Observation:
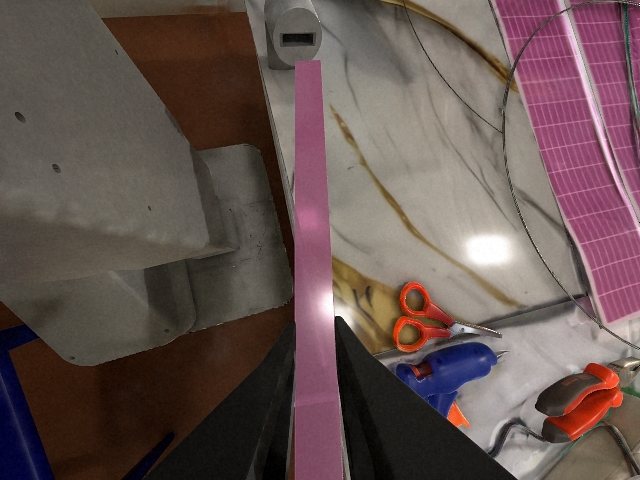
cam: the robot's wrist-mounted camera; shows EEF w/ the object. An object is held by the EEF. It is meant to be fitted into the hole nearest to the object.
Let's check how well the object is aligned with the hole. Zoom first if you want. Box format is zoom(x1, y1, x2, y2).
zoom(240, 0, 370, 130)
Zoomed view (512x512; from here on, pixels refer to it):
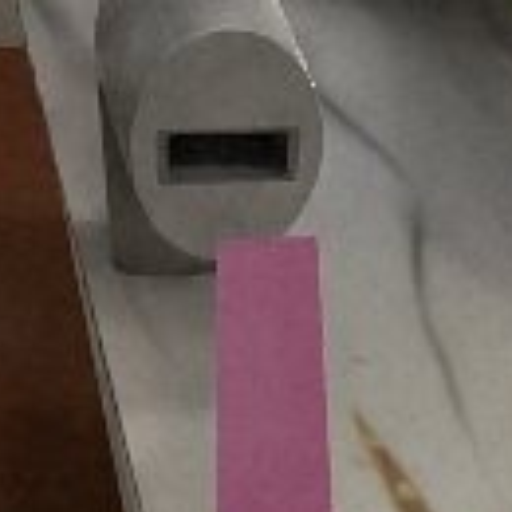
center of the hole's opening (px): (228, 156)
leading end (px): (267, 243)
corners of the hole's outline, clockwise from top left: (167, 134), (289, 131), (286, 176), (168, 181)
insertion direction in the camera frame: [-0.26, -0.91, 0.32]
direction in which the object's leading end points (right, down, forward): [-0.04, -0.94, 0.34]
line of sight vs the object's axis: 32°
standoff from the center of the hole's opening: 33.1 mm
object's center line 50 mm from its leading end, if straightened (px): (340, 439)
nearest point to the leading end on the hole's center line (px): (269, 266)
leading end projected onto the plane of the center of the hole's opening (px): (226, 132)
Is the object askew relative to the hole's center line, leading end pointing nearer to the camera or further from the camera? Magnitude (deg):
further, 5°
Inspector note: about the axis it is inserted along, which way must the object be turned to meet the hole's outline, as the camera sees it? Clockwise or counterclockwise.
clockwise
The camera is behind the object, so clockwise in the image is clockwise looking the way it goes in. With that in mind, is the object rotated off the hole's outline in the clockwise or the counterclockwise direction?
It's rotated off in the counterclockwise direction.
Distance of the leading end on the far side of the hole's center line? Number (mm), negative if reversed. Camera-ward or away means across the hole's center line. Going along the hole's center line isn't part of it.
-4.0
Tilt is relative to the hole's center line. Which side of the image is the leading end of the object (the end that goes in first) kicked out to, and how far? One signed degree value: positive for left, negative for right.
-12°
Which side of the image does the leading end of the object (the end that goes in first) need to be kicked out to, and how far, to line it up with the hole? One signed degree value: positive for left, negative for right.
12°
